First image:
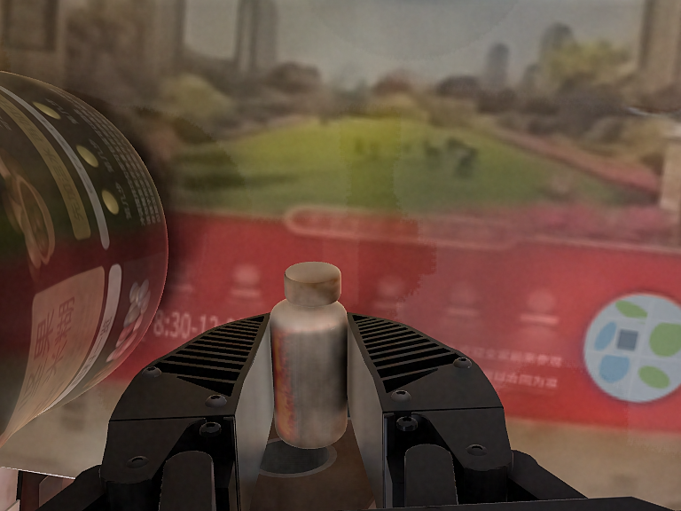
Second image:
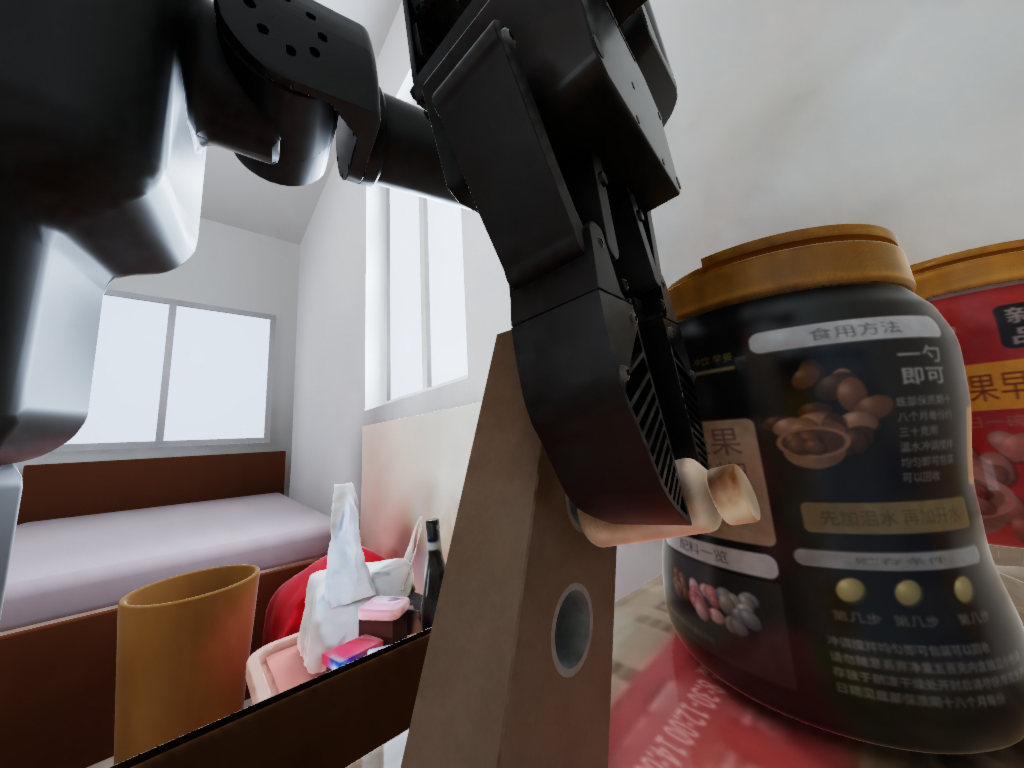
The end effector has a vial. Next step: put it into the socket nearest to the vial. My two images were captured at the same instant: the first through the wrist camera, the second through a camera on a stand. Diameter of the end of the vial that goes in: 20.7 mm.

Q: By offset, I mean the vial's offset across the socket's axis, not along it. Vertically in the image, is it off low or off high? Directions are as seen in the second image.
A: Low
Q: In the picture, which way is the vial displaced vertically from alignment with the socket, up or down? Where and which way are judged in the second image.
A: Down
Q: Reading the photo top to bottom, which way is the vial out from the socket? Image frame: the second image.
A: Toward the bottom
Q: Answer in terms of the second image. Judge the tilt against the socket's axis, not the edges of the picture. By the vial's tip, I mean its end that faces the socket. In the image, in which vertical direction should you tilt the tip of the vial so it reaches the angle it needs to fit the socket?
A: Up
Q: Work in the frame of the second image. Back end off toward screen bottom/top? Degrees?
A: Toward screen top, 14°
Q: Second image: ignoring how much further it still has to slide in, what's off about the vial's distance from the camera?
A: it's too close
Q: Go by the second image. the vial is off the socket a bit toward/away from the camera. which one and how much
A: toward, 4.0 mm
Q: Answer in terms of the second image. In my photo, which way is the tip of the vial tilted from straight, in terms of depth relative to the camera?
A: Away from the camera
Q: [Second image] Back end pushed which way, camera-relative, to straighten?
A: Away from the camera.
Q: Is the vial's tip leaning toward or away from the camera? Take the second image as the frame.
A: It's leaning away from the camera.
